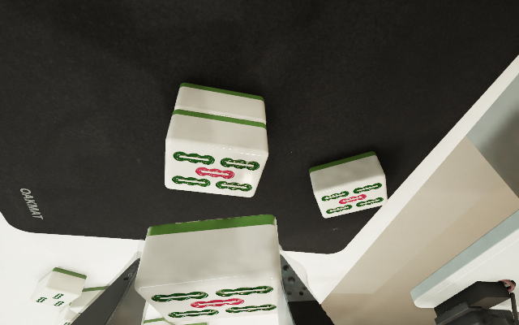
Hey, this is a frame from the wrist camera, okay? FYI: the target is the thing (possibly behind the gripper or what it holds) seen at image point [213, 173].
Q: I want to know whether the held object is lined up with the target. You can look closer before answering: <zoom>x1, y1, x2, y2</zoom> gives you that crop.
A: <zoom>100, 60, 360, 320</zoom>
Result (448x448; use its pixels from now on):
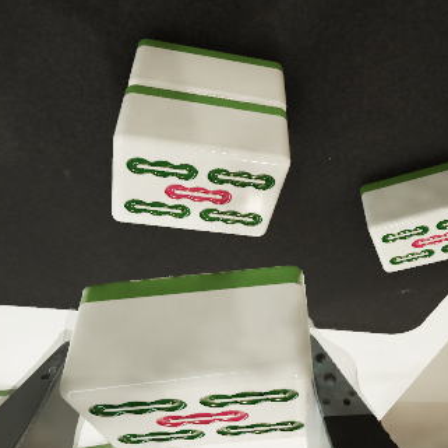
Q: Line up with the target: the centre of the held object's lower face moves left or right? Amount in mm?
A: Left, 4.3 mm
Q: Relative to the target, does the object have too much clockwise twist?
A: No.
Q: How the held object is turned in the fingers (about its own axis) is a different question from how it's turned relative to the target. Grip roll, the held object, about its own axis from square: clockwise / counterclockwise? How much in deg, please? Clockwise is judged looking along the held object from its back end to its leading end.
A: Counterclockwise, 8°
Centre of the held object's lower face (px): [206, 314]
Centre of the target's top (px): [196, 194]
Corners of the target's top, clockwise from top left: [113, 136], [292, 164], [261, 240], [109, 222]
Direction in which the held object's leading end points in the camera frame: [-0.04, -0.72, 0.70]
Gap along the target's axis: 34.9 mm
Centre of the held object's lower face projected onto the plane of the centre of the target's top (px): [213, 194]
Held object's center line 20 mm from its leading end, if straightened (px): [201, 409]
